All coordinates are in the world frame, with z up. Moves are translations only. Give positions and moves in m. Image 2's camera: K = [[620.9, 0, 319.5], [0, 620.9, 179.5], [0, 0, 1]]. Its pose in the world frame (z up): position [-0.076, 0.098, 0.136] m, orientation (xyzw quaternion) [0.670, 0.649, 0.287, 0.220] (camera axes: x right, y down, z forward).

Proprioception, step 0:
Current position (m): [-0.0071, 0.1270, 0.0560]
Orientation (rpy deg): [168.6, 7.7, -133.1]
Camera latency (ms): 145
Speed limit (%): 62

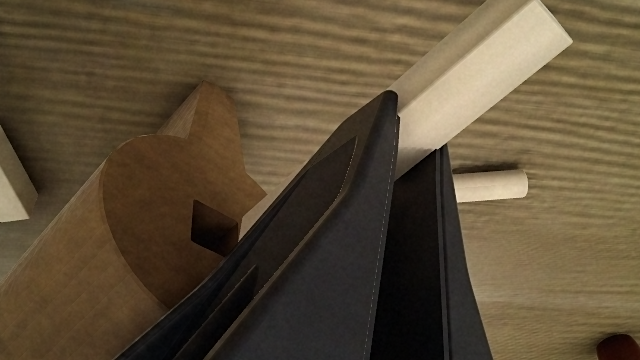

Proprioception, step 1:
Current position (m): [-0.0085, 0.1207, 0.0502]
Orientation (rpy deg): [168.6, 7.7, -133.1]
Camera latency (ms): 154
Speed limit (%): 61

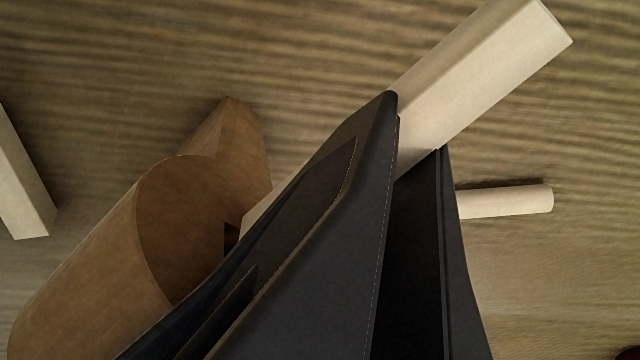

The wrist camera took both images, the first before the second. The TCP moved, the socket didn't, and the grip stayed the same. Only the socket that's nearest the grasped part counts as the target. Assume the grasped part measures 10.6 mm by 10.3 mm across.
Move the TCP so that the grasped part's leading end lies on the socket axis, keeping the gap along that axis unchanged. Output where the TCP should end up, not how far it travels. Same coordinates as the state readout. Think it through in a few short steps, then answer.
Now at [-0.0085, 0.1207, 0.0502]
Move by [-0.0008, -0.0009, 0.0011]
x: -0.0085 - 0.0008 = -0.0093
y: 0.1207 - 0.0009 = 0.1198
z: 0.0502 + 0.0011 = 0.0513
=> [-0.0093, 0.1198, 0.0513]
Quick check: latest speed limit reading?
61%
